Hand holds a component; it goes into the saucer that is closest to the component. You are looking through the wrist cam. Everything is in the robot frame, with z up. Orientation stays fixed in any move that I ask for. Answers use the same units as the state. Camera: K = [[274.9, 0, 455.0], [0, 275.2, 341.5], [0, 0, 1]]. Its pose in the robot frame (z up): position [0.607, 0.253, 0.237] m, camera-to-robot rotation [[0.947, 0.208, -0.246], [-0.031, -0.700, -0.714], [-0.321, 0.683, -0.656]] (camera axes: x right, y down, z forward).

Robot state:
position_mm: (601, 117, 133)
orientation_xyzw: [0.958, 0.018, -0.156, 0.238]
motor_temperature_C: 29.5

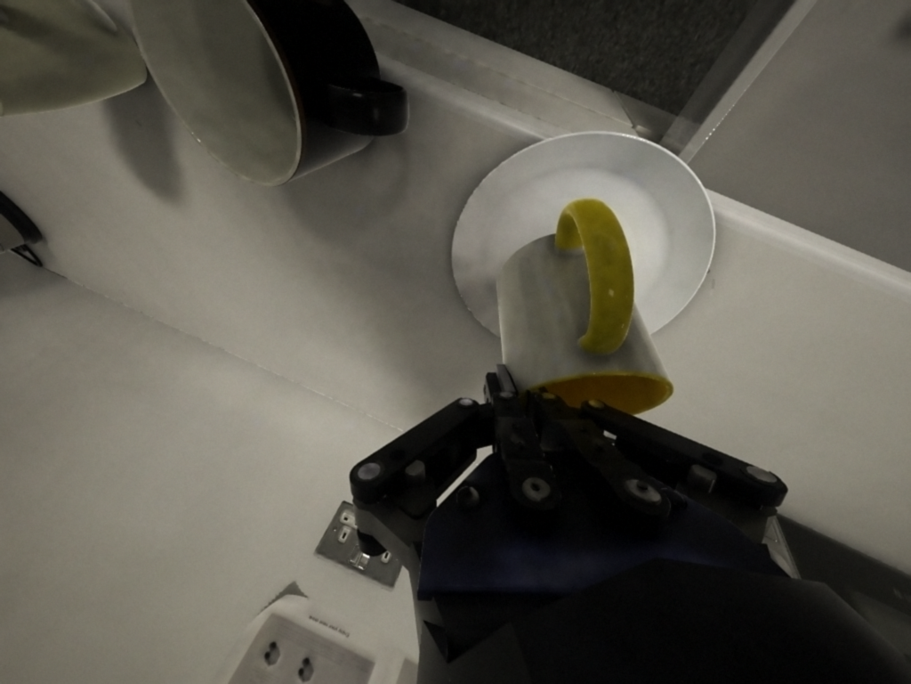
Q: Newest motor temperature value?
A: 29.5 C

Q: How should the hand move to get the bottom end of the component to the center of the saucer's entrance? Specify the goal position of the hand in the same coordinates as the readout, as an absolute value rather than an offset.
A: (608, 104, 105)
